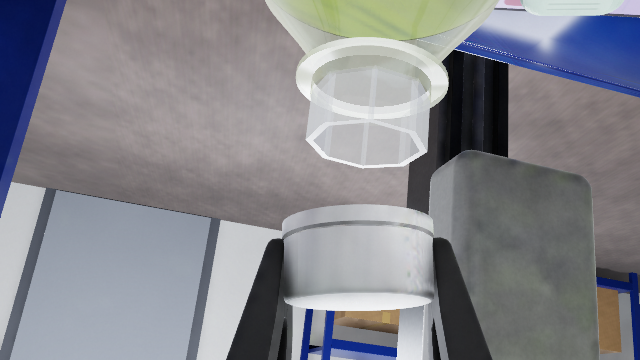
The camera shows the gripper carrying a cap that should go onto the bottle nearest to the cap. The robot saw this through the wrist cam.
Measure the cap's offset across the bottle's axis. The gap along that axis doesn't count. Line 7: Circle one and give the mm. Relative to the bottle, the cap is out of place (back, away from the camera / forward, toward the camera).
Back, away from the camera, 7.6 mm
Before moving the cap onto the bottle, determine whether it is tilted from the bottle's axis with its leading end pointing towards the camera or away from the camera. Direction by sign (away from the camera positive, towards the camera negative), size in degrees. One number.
-2
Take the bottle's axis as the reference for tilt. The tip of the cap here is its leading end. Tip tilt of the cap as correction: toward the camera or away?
As correction, the tip should be tilted 2° away from the camera.
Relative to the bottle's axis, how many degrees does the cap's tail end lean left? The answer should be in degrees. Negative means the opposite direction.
-6
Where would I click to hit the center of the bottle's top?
[365, 145]
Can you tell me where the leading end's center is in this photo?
[357, 225]
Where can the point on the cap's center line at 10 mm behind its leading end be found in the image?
[358, 273]
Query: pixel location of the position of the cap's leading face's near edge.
[359, 204]
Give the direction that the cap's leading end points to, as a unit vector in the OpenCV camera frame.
[0.00, -0.95, 0.31]
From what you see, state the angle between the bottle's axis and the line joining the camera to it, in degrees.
66
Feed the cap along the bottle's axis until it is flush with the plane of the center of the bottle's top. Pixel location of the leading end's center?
[363, 159]
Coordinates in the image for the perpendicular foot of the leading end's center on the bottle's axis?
[359, 214]
